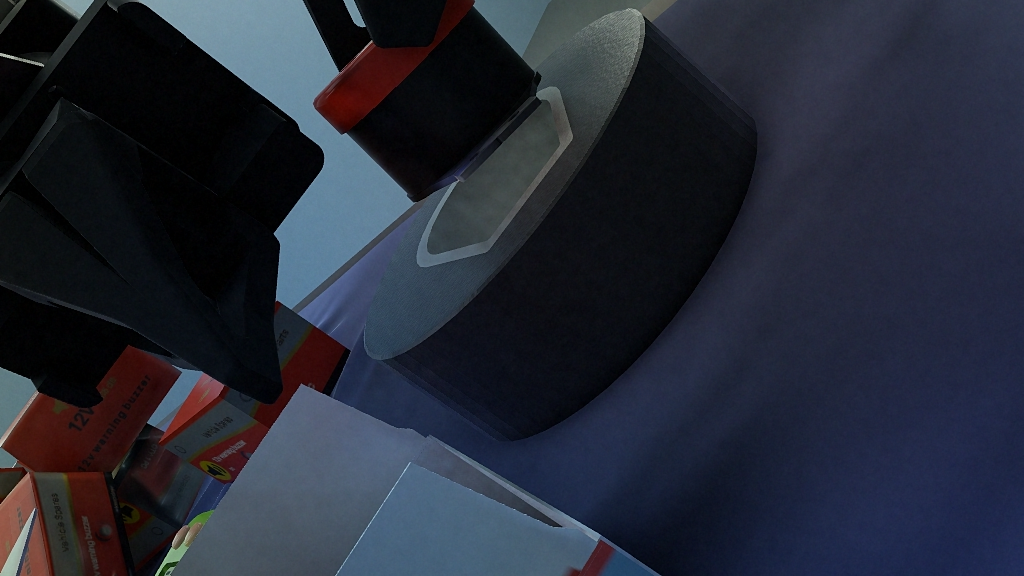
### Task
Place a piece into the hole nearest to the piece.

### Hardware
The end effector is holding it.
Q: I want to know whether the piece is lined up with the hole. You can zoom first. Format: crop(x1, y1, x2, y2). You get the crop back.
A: crop(270, 0, 650, 380)
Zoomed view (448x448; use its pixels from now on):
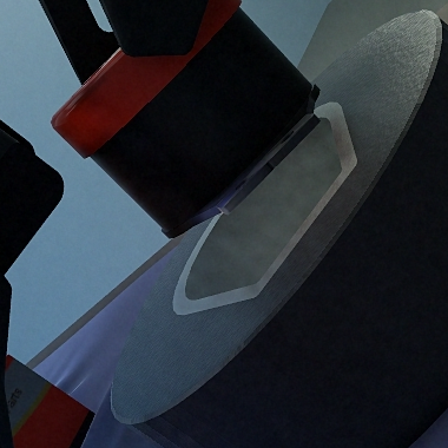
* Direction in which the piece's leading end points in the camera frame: [0.69, 0.68, 0.26]
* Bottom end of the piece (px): (247, 163)
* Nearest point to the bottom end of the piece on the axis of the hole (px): (230, 185)
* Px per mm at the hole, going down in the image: 4.2

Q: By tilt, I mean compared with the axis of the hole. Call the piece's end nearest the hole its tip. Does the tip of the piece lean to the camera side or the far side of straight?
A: It leans to the camera side, by 3.4°.

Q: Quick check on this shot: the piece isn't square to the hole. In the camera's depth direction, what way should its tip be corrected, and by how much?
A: Away from the camera, 3.4°
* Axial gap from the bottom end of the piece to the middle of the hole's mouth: 10 mm
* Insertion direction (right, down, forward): [0.76, 0.57, 0.31]

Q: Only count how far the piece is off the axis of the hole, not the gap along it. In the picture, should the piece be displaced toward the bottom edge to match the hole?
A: Yes
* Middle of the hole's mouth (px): (263, 211)
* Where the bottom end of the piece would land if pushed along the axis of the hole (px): (279, 189)
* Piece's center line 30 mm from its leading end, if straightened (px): (145, 82)

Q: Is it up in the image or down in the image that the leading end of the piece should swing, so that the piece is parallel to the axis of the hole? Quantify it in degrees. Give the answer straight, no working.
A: Up, 7.4 degrees

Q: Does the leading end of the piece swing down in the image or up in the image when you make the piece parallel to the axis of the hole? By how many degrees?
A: Up, 7.4 degrees
